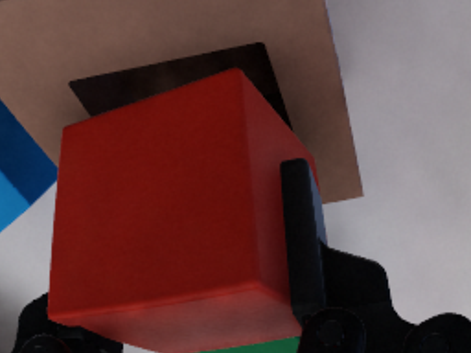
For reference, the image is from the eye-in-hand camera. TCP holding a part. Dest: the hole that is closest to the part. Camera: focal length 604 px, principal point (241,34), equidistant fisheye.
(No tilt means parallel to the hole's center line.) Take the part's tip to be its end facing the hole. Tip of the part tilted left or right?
Left
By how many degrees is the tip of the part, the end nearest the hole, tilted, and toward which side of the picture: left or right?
2° to the left
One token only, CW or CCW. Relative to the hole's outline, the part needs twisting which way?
CW
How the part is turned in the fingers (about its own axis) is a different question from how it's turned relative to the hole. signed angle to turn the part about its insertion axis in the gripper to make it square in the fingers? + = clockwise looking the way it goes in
+10°
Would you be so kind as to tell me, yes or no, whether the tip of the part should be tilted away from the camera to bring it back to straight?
Yes
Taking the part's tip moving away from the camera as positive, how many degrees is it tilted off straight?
-5°
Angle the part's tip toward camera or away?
away
